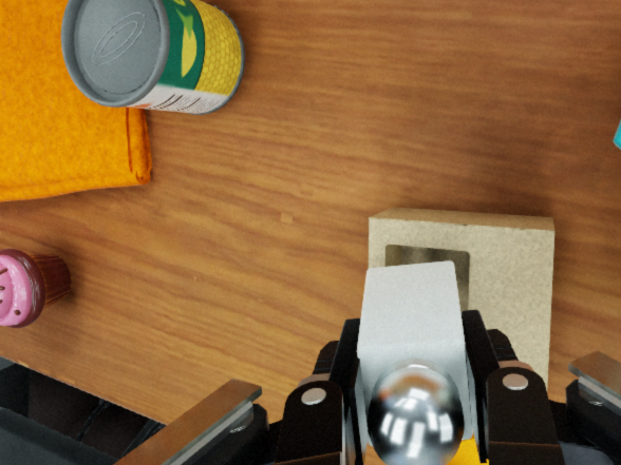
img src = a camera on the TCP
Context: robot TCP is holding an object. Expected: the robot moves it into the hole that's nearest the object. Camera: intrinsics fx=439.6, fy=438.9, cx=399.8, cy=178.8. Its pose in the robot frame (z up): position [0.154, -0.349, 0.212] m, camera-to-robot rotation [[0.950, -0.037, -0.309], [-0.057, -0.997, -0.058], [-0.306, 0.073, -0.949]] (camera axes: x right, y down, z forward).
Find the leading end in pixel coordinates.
(414, 305)
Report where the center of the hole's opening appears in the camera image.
(425, 290)
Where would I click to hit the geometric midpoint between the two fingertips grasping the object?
(414, 345)
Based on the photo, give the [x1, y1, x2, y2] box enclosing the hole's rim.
[384, 243, 470, 338]
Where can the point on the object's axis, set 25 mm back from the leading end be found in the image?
(414, 333)
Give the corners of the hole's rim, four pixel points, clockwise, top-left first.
(385, 243), (470, 251), (467, 338), (384, 325)
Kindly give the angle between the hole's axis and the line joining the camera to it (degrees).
23
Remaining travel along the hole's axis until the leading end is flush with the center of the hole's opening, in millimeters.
12.4 mm
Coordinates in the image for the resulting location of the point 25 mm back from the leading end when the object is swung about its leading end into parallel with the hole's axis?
(394, 329)
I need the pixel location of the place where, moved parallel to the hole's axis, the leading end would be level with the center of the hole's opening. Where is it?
(422, 295)
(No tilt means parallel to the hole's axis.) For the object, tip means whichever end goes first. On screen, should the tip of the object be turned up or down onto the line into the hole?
down
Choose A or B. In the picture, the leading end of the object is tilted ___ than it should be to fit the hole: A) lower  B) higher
B
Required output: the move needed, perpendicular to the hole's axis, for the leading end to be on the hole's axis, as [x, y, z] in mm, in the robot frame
[1.6, 2.5, 0.0]
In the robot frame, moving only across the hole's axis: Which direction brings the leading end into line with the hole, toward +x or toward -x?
+x
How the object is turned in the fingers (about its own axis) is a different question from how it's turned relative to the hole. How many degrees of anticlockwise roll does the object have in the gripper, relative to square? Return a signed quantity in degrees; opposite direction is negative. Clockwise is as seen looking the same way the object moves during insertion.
1
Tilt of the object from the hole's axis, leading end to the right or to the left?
Left
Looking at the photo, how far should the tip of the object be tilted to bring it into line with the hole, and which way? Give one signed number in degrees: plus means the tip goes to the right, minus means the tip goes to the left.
16°
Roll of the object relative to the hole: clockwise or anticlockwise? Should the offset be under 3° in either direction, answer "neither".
Anticlockwise
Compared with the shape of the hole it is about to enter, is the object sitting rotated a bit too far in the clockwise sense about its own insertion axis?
No
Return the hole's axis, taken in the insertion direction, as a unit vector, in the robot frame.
[0.00, 0.00, -1.00]
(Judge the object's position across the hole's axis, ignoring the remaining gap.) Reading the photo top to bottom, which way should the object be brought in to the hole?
Toward the top
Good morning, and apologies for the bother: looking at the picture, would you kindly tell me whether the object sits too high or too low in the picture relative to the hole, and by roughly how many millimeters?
Too low, by 2.6 mm
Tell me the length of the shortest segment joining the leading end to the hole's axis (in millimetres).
3.0
